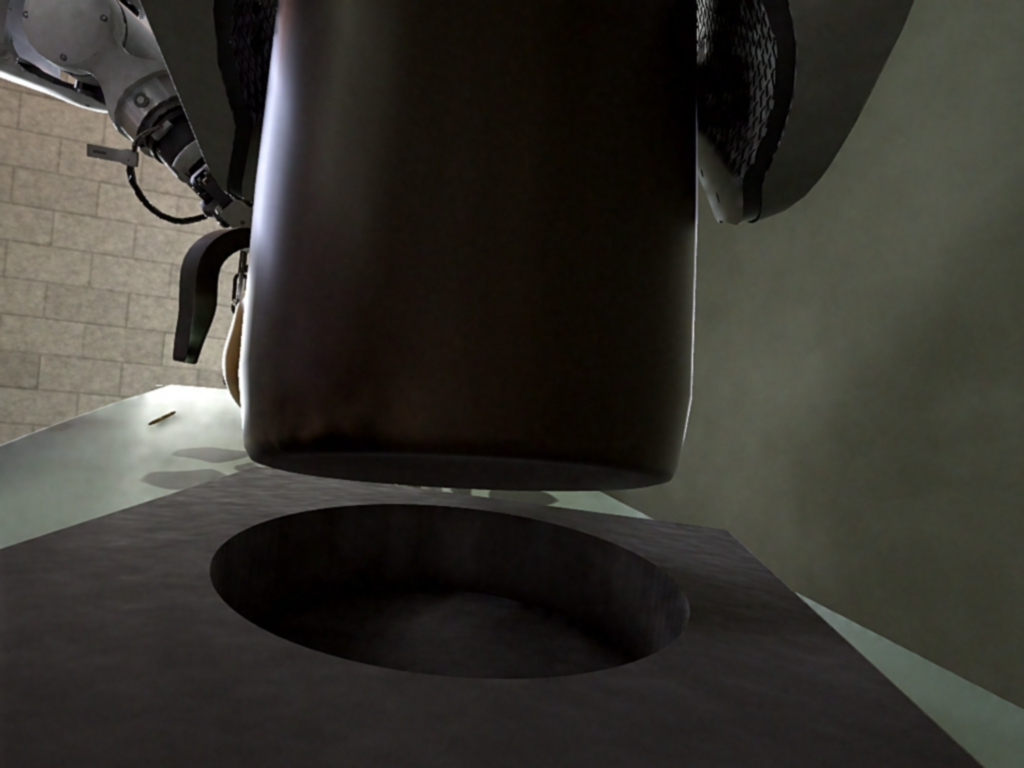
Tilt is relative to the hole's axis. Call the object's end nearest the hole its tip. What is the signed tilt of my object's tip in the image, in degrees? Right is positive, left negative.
3°
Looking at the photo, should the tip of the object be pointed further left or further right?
It should be pointed further left.
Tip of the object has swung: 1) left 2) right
2
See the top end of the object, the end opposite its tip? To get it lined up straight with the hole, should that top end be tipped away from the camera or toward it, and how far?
Toward the camera, 15 degrees.
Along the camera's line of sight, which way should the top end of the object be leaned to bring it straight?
Toward the camera
